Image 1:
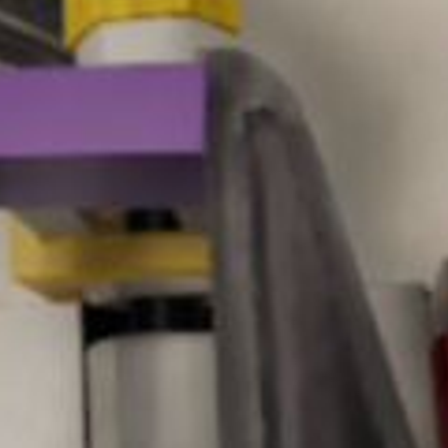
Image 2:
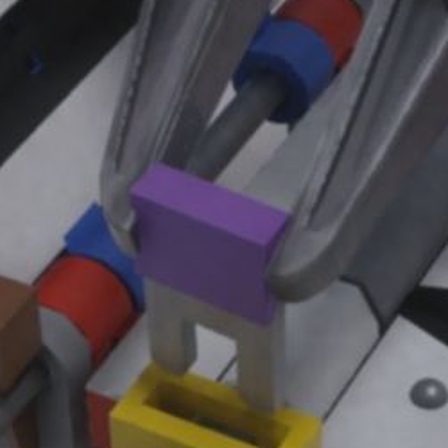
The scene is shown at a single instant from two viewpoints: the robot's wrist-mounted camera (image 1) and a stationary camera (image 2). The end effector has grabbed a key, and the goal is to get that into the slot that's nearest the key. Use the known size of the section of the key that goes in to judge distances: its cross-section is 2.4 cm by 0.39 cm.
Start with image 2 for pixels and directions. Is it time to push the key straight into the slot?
No. Tilt the key's rear end 4° away from the camera, pivoting on its lower end. Roll it 3° counterclockwise, as seen from its rear end. Shift the key 3 mm toward the camera. Then guide it straight in.

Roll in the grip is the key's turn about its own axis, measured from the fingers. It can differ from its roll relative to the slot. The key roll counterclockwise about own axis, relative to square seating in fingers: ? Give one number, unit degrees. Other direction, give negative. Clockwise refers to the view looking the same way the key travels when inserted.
-6
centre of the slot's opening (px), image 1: (144, 210)
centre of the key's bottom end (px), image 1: (148, 226)
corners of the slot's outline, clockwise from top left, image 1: (38, 190), (252, 174), (255, 230), (40, 244)
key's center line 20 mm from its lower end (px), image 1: (114, 179)
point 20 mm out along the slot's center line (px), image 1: (114, 174)
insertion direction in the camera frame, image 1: [0.19, 0.24, 0.95]
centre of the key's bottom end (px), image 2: (218, 389)
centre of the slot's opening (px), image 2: (215, 415)
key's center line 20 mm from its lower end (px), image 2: (214, 305)
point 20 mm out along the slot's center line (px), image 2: (213, 326)
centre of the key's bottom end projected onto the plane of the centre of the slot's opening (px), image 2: (218, 404)
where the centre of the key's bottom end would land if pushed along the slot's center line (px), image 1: (153, 231)
